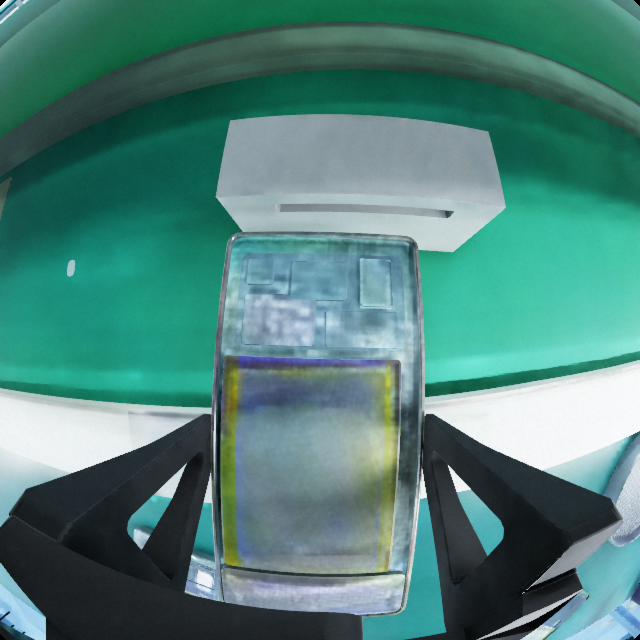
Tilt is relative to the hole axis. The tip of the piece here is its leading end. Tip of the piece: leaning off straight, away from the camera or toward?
Away
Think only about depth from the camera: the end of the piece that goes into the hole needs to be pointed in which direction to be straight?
Toward the camera
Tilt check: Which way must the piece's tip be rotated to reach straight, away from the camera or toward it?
The tip must be rotated 7.7° toward the camera.
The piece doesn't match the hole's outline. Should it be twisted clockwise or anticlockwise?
anticlockwise
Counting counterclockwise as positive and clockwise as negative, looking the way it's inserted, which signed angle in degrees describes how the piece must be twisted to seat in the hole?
1.8°
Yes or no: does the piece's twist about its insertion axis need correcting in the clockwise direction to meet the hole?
No
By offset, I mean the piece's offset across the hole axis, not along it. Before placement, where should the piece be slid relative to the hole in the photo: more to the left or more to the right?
It should be slid more to the right.
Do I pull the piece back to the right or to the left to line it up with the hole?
right
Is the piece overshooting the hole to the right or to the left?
left
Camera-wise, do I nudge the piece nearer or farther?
farther
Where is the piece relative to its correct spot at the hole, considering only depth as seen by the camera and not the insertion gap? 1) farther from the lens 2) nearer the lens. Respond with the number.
2
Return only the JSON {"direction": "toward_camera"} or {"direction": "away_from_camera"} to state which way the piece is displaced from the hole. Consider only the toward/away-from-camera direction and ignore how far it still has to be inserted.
{"direction": "toward_camera"}
